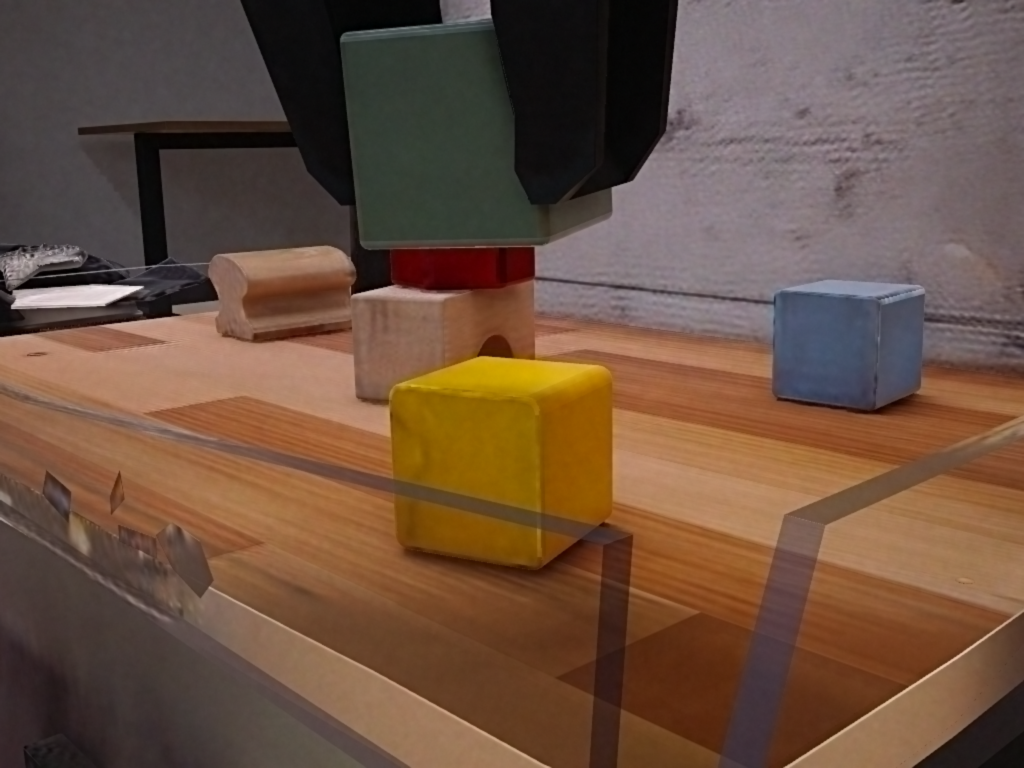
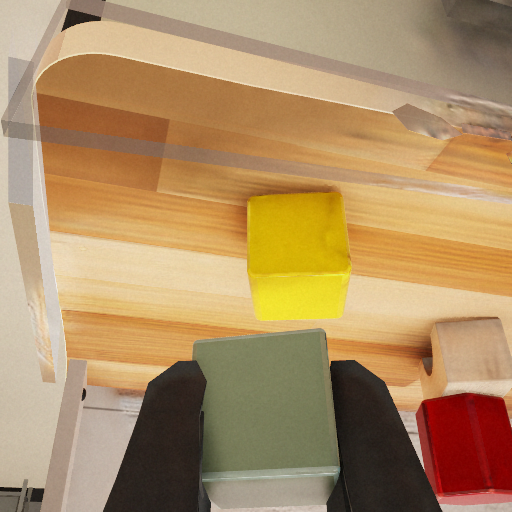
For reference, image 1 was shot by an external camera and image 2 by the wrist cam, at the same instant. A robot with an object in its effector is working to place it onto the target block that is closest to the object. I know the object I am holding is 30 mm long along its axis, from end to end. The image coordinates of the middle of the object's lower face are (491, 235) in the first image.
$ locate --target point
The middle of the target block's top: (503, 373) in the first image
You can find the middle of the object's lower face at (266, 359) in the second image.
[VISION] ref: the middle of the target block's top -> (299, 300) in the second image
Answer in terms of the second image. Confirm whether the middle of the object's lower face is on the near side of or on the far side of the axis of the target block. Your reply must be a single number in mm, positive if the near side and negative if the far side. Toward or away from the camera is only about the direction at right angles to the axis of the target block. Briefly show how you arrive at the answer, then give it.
The second image: leading end at (266, 359), target block at (299, 300)
The first image: leading end at (491, 235), target block at (503, 373)
Let g be the gap along the axis, d the offset away from the second image's camera, and s the offset to the right in the second image
s ≈ -9.3 mm
In the second image it looks 13.8 mm out along the axis: 0.89 g + 0.45 d + 0.02 s = 13.8
In the first image it looks -1.3 mm across the axis (right is positive): 0.49 d - 0.87 s = -1.3
Solving: g = 25.4 mm, d = -19.2 mm
So: 19.2
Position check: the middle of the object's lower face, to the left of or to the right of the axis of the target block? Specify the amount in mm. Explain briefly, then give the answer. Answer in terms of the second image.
Leading end at (266, 359), target block at (299, 300)
Gap along the axis ≈ 25.5 mm
Pushed straight on, it lands at (265, 268)
Its miss has a component of 33.0 px left
Scale that way ≈ 3.54 px/mm
Offset = 33.0 / 3.54 = 9.3 mm
So: 9.3 mm left
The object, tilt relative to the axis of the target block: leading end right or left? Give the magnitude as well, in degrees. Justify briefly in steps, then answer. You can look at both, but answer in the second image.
Leading end at (266, 359)
30 mm back along its center line: (270, 493)
If it were straight, that would be at (269, 495)
The difference has a component of 1.1 px right
At about 4.79 px/mm, that's 1.1 / 4.79 = 0.2 mm
Its tail end leans asin(0.2 / 30) = 0° that way
So: 0°
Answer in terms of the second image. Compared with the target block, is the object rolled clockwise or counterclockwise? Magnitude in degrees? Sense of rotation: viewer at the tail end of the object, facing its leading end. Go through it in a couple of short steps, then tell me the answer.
Across its leading end, its midline runs from (207, 363) to (328, 354)
Matched to the target block, that would run from (206, 361) to (328, 356)
So it's rolled about 5° counterclockwise
So: 5° counterclockwise
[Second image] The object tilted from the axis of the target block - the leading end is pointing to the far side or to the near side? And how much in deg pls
4° to the far side
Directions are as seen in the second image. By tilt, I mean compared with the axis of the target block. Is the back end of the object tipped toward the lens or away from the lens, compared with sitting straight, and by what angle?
Toward the lens, 4°
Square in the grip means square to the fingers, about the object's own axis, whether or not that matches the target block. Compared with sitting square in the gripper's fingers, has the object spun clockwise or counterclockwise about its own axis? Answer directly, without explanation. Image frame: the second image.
Counterclockwise
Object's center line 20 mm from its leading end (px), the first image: (482, 99)
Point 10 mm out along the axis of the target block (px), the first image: (501, 316)
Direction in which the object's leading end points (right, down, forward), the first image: [0.06, 0.96, 0.26]
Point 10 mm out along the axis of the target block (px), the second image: (301, 331)
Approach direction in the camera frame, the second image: [-0.01, -0.85, 0.53]
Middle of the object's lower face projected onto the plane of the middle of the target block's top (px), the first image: (495, 400)
